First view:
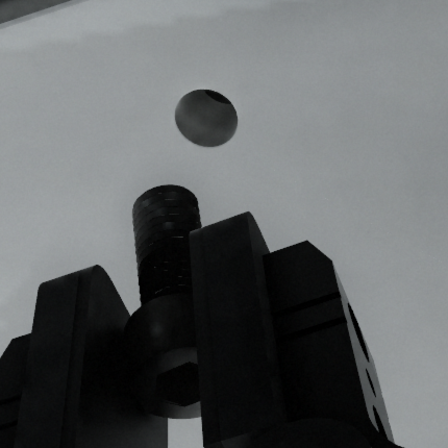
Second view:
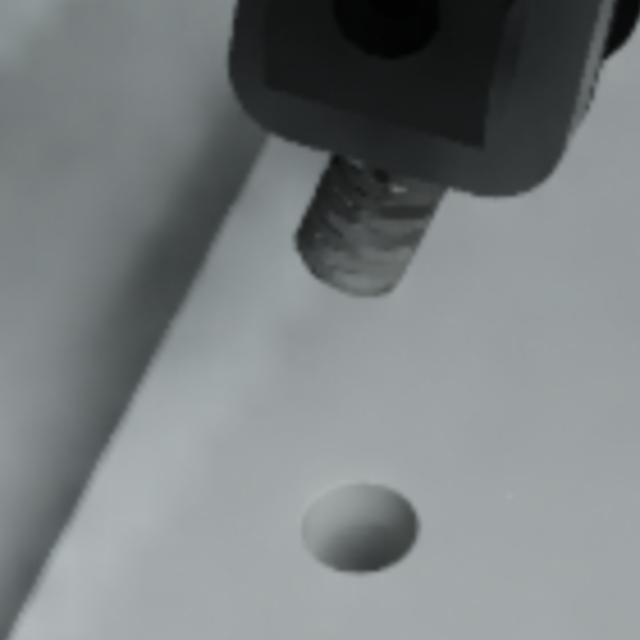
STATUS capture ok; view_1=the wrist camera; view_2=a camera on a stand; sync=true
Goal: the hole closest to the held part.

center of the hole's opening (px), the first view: (205,118)
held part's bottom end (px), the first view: (164,207)
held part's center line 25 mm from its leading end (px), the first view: (183,362)
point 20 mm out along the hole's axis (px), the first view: (168,189)
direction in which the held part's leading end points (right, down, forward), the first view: [-0.01, -0.72, 0.69]
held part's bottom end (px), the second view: (346,260)
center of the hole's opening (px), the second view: (359,526)
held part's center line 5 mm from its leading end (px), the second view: (372,206)
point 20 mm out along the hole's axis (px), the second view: (355,356)
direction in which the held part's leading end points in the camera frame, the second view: [-0.24, 0.64, 0.73]
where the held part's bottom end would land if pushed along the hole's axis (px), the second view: (352,501)
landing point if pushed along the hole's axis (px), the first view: (216,107)
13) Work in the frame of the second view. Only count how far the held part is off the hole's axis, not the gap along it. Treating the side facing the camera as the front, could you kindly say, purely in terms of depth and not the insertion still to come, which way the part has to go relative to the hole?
Toward the front
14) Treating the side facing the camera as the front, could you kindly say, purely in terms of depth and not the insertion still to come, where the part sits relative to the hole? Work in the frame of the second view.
Behind it
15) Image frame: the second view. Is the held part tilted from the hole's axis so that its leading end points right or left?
left
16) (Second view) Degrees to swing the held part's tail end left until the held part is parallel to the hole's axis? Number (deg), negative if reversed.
+22
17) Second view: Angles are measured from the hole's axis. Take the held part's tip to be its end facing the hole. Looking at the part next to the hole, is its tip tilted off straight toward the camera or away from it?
Its tip is tilted off toward the camera.
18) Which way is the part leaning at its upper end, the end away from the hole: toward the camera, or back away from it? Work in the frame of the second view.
Back away from it
